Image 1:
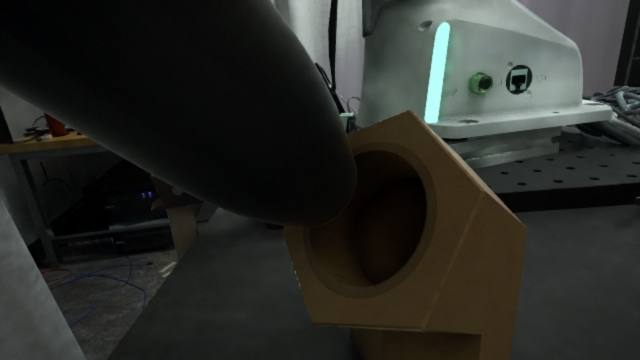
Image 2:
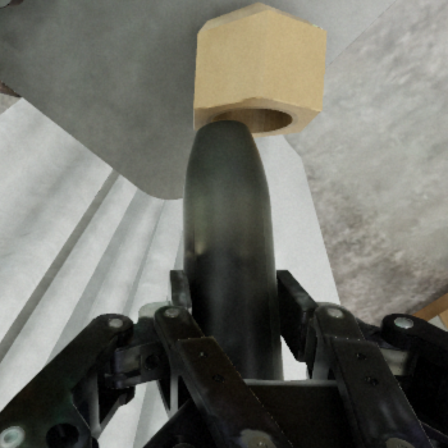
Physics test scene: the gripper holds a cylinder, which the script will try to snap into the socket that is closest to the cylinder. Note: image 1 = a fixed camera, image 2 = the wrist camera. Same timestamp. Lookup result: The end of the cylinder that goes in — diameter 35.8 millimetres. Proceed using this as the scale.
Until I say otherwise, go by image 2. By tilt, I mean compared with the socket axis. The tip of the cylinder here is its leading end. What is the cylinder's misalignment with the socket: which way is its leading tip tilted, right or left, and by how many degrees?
Left, 6 degrees
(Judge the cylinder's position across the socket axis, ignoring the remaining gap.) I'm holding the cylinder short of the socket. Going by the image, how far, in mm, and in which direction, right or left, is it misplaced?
13.0 mm, left
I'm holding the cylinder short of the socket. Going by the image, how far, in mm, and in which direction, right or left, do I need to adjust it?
13.0 mm, right
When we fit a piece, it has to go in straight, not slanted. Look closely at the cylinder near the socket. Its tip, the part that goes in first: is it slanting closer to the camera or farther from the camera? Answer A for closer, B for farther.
B
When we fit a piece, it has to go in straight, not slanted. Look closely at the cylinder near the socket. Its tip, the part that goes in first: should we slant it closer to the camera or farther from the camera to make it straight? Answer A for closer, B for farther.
A
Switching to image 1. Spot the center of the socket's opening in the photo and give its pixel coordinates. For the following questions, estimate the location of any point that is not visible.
(360, 215)
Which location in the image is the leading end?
(318, 189)
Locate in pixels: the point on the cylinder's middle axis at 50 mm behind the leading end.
(174, 56)
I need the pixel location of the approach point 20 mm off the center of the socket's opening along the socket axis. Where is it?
(308, 191)
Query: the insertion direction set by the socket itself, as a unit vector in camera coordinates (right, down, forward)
[0.66, 0.33, 0.67]
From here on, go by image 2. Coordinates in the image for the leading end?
(221, 131)
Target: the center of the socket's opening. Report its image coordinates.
(250, 122)
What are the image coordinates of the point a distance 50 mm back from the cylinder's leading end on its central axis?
(226, 235)
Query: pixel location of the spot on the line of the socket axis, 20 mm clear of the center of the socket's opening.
(248, 164)
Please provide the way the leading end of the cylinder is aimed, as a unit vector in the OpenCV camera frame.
[0.00, -0.98, 0.21]
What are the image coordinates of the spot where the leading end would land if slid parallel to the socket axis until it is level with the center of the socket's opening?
(222, 120)
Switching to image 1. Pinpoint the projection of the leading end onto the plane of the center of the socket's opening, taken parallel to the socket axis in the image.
(330, 194)
